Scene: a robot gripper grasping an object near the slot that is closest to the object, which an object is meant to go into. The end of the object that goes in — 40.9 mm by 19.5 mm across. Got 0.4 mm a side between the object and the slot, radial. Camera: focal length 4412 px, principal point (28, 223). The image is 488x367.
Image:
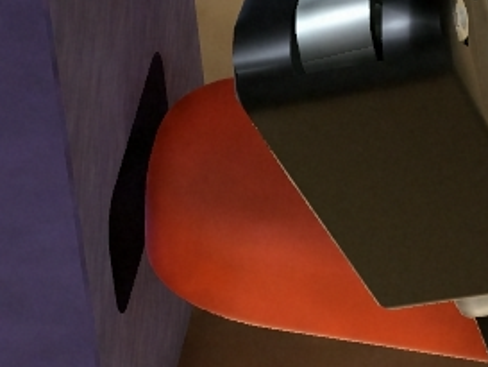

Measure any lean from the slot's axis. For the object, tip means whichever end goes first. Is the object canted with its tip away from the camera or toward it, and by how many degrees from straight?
Tip toward the camera, 5°
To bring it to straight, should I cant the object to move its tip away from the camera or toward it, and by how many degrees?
Tip away from the camera, 5°
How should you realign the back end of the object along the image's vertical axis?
Tilt it up
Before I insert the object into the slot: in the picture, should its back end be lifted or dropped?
Lifted
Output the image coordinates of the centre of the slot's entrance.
(140, 180)
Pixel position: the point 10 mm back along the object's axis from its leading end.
(220, 191)
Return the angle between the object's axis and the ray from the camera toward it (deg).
83
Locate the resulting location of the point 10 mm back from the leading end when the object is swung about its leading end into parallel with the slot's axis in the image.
(220, 184)
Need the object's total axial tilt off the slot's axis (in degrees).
7
